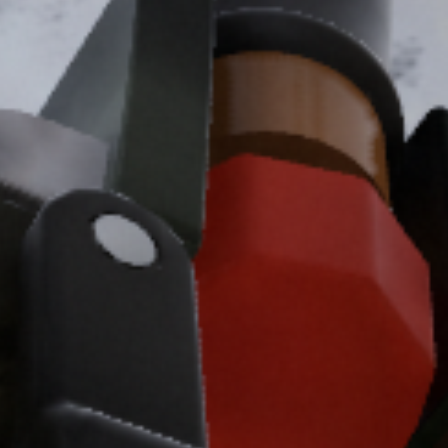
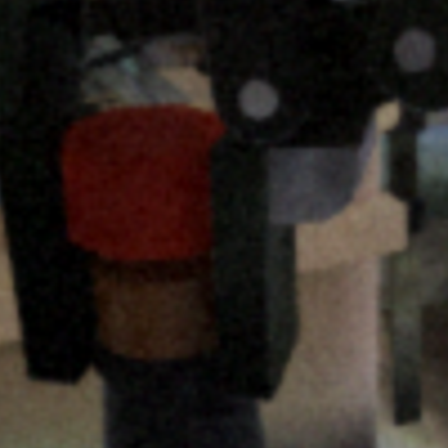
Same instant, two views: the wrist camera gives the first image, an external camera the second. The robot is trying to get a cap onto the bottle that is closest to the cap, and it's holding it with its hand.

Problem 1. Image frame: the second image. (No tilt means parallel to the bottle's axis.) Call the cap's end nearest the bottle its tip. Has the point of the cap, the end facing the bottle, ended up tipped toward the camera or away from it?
Away from it
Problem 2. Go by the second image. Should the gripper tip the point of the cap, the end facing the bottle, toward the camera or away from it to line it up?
Toward the camera
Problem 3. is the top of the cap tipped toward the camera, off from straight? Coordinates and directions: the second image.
yes
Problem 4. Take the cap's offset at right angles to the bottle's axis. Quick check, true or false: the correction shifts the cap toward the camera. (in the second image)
True
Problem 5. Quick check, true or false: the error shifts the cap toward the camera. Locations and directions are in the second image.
False
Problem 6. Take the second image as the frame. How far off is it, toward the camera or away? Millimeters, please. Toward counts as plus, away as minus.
-1.7 mm
